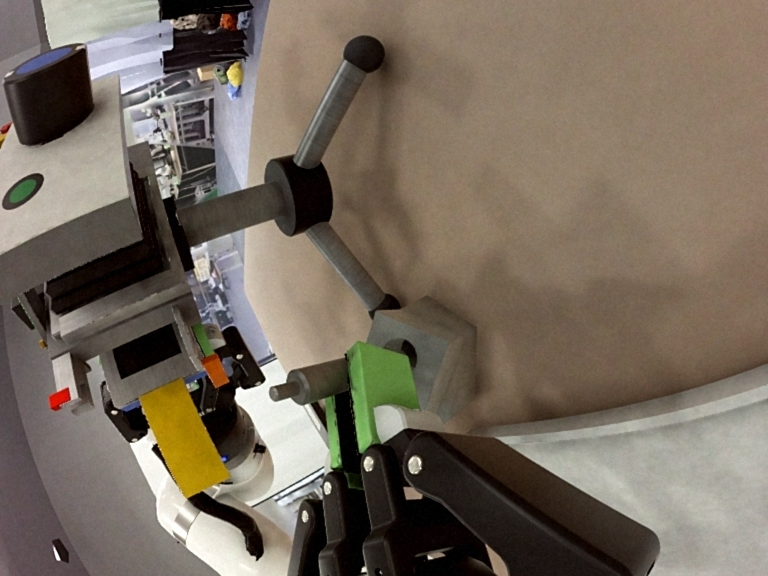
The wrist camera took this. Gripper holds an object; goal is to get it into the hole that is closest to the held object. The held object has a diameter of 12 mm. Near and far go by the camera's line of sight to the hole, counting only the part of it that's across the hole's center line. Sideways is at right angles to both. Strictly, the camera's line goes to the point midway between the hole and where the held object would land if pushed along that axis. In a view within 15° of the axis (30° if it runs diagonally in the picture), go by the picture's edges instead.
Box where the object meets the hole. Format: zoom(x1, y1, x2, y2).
zoom(350, 330, 450, 430)
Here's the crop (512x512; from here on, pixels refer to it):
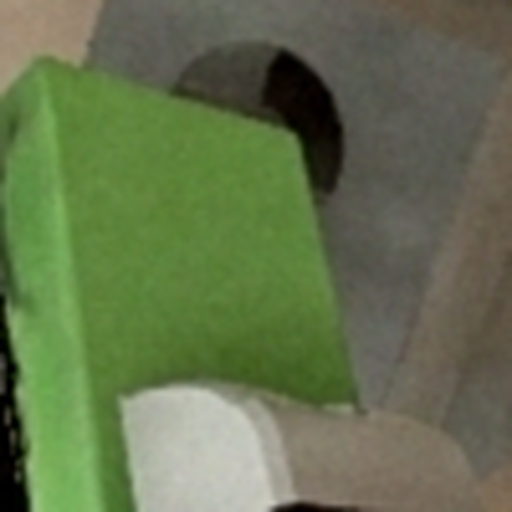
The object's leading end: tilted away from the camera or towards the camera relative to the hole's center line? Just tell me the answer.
Towards
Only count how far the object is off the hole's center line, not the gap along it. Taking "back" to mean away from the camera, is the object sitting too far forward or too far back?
too far forward
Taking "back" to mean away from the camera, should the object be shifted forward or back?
back
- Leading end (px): (269, 133)
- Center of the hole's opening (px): (251, 139)
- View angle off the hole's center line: 27°
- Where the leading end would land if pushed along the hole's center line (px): (278, 130)
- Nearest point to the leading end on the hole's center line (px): (242, 142)
